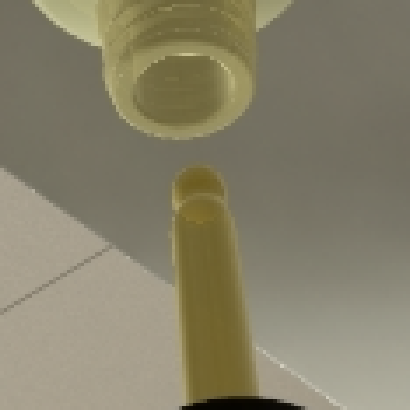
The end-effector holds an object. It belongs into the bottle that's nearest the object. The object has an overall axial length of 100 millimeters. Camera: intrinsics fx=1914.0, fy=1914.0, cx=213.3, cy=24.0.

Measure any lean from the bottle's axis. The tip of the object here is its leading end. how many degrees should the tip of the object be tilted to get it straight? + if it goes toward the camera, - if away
+22°
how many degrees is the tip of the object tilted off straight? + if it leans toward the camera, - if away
-22°
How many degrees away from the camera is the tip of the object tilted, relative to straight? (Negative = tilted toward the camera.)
22°
